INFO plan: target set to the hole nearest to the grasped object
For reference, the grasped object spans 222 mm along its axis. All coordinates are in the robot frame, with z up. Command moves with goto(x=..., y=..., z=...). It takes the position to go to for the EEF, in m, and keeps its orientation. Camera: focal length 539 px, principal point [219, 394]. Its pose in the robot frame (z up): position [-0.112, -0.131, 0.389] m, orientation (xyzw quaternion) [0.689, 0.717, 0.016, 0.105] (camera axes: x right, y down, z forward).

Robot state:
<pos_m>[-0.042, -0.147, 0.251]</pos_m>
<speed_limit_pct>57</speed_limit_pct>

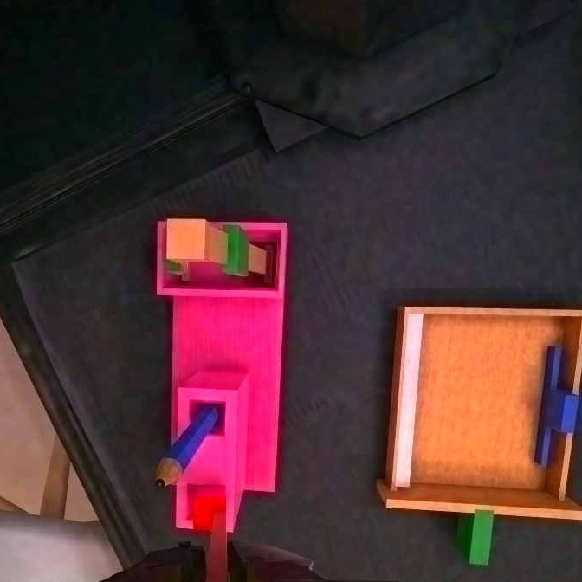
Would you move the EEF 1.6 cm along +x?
goto(x=-0.026, y=-0.147, z=0.251)

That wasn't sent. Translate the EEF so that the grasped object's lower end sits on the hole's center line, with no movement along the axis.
goto(x=-0.037, y=-0.152, z=0.251)

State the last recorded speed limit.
57%
